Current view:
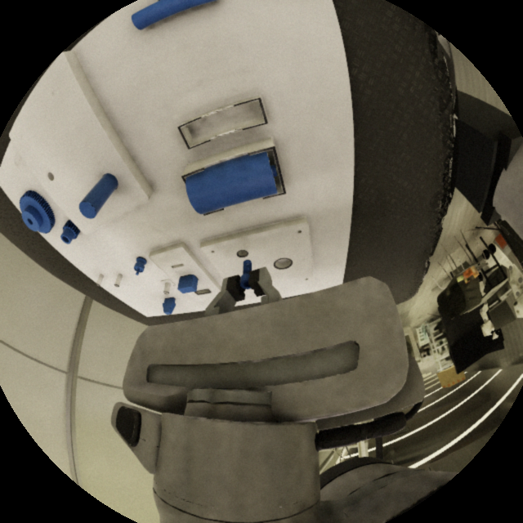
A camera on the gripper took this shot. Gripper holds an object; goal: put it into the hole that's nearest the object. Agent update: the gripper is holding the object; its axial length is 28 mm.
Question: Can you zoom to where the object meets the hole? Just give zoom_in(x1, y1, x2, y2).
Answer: zoom_in(200, 200, 300, 300)
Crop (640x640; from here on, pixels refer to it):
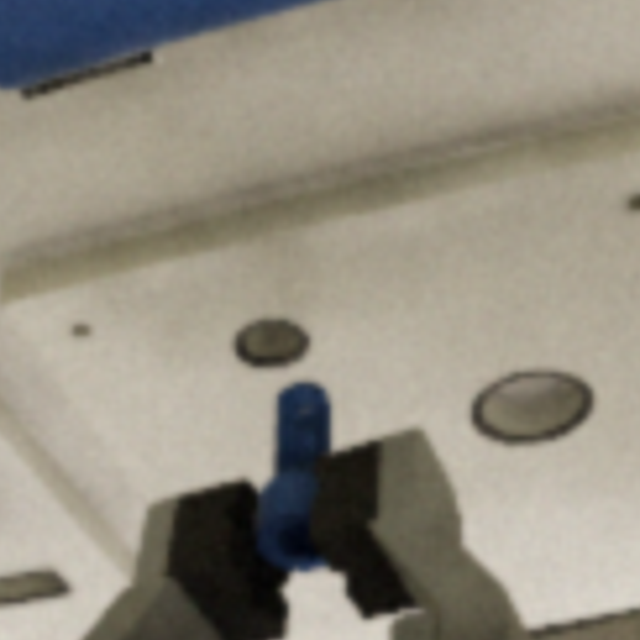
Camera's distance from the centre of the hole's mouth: 20.8 cm
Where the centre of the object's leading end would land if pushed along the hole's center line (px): [301, 318]

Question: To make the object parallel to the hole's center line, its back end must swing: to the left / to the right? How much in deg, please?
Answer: Right, 1°

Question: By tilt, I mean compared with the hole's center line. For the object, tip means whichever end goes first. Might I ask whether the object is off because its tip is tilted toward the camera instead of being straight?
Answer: No

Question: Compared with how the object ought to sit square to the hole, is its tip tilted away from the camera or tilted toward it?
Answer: Away from the camera
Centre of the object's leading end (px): [303, 401]
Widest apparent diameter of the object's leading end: 54 px
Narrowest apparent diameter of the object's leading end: 39 px

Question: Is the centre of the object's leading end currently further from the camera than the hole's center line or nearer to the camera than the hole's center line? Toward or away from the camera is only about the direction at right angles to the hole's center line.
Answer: Nearer

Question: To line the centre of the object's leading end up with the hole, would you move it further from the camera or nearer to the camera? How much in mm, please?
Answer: Further, 6.4 mm
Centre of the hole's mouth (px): [271, 344]
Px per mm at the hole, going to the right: 6.1
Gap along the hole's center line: 16.6 mm
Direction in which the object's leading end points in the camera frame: [-0.05, -0.68, 0.73]
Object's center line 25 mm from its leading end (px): [302, 526]
